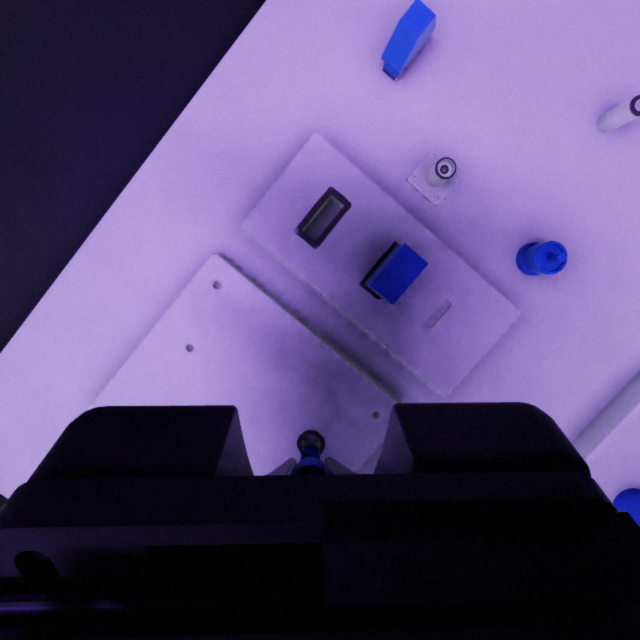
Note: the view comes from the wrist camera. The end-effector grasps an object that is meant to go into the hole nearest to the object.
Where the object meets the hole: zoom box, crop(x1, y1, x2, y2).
crop(260, 400, 360, 500)
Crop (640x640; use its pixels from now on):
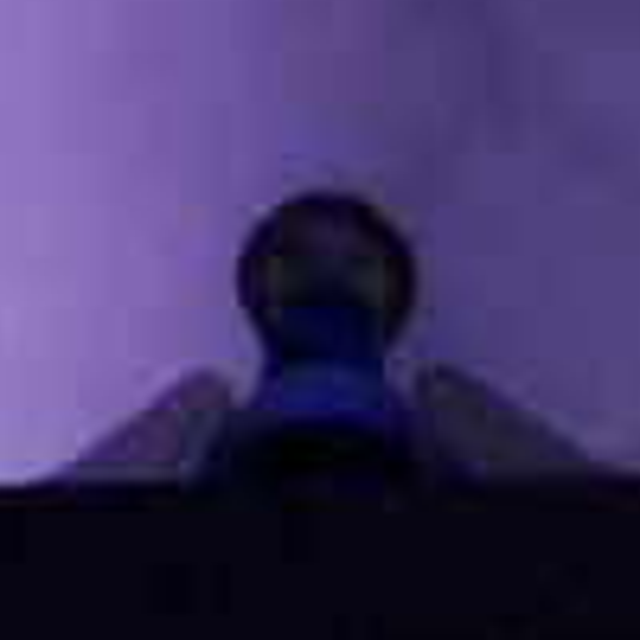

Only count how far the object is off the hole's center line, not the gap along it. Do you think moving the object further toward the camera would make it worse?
No

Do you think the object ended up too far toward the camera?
No

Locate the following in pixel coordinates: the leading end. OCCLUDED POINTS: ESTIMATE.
(321, 336)

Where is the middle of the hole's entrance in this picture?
(326, 281)

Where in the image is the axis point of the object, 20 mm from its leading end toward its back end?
(322, 463)

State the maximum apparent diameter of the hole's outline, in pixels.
125 px

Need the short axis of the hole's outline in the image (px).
118 px

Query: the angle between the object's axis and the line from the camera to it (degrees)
22°

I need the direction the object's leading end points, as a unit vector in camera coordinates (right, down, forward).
[-0.03, -0.05, 1.00]

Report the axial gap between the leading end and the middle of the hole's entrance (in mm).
2.7 mm

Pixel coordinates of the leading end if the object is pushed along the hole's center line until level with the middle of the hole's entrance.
(322, 319)

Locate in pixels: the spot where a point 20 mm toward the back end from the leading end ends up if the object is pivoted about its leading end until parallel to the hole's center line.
(314, 485)
